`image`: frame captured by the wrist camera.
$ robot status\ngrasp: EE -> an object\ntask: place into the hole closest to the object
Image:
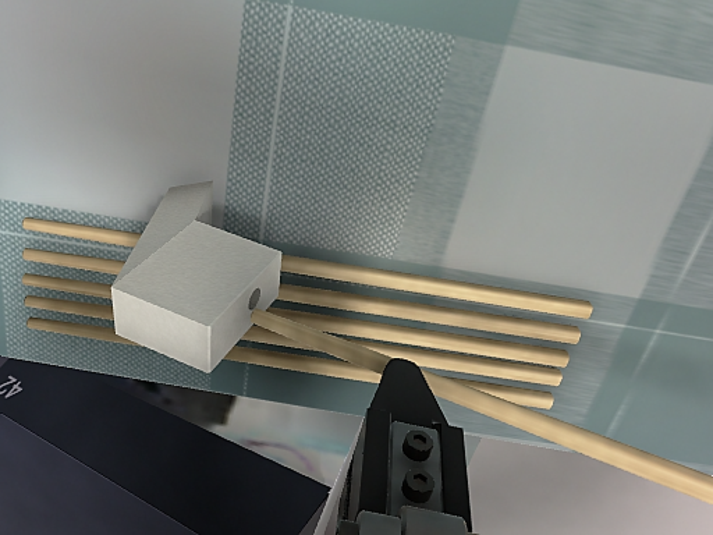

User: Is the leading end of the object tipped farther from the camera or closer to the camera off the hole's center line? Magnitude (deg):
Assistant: 4 deg closer
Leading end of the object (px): (252, 314)
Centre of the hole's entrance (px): (254, 298)
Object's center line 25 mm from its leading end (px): (339, 347)
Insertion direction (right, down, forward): [-0.91, -0.33, 0.24]
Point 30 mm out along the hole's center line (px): (356, 338)
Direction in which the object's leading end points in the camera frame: [-0.93, -0.33, 0.17]
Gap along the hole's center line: 2.1 mm
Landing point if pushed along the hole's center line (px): (245, 311)
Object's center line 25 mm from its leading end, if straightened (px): (337, 348)
